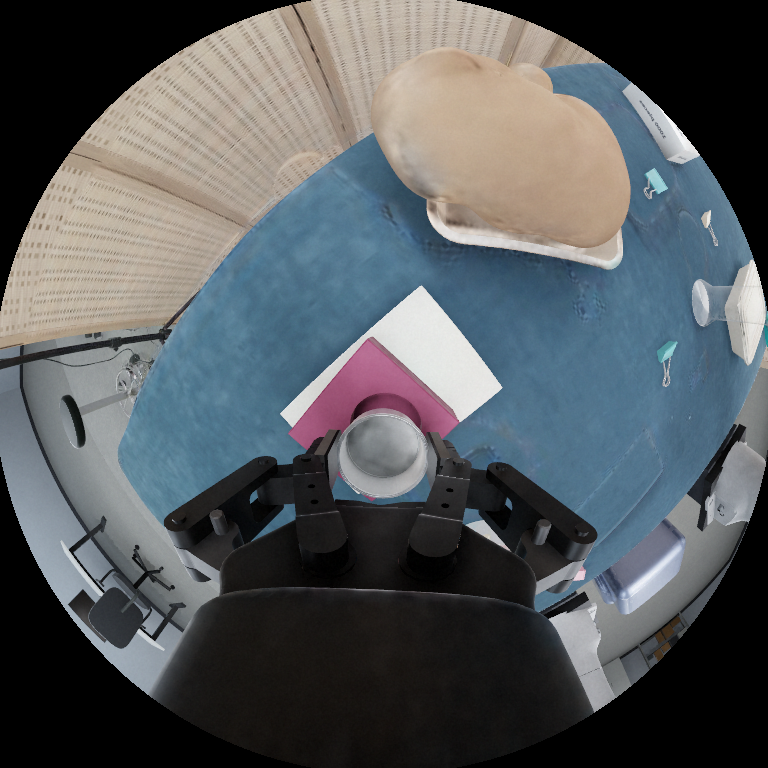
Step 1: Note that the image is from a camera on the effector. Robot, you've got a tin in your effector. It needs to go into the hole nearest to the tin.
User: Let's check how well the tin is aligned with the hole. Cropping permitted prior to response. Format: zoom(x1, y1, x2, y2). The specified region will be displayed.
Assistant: zoom(300, 370, 450, 520)
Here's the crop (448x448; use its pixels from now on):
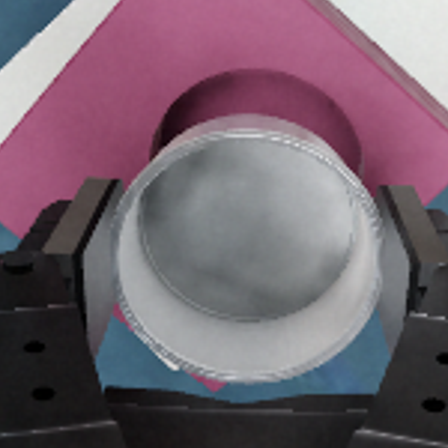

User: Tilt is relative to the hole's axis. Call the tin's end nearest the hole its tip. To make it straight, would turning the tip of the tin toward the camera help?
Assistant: Yes

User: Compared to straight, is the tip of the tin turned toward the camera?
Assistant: No

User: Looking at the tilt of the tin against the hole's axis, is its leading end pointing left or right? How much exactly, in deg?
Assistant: left, 3°

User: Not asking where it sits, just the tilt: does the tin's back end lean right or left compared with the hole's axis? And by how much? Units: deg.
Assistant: right, 3°

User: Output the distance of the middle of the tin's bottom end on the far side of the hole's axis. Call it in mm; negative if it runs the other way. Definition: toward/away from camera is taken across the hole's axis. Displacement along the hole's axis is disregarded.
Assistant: +2.5

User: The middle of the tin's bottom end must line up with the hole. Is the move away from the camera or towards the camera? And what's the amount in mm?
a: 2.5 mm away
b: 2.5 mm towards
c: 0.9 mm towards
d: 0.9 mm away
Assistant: b
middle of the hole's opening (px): x=255, y=172
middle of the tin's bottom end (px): x=247, y=223
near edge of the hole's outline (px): x=275, y=70
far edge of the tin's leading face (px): x=228, y=322
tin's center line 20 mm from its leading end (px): x=246, y=262
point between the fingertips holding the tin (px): x=248, y=236
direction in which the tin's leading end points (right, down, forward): [0.01, -0.14, 0.99]
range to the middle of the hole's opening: 18.4 cm
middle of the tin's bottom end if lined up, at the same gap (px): x=247, y=212
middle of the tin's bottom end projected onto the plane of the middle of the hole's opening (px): x=255, y=183
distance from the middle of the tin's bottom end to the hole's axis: 2.6 mm
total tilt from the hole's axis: 6°
